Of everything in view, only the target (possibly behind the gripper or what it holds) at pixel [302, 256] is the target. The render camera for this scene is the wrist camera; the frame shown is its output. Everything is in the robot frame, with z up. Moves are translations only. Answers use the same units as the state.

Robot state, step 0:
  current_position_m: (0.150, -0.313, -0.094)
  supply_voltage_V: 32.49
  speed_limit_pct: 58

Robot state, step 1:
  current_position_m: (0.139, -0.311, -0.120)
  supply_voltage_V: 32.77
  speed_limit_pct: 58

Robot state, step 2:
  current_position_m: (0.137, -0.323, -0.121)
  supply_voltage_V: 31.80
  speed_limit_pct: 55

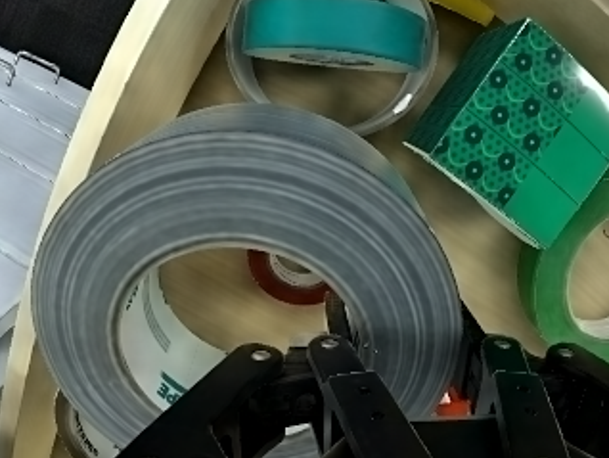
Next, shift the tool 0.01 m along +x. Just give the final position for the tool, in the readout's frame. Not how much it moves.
(0.147, -0.323, -0.121)
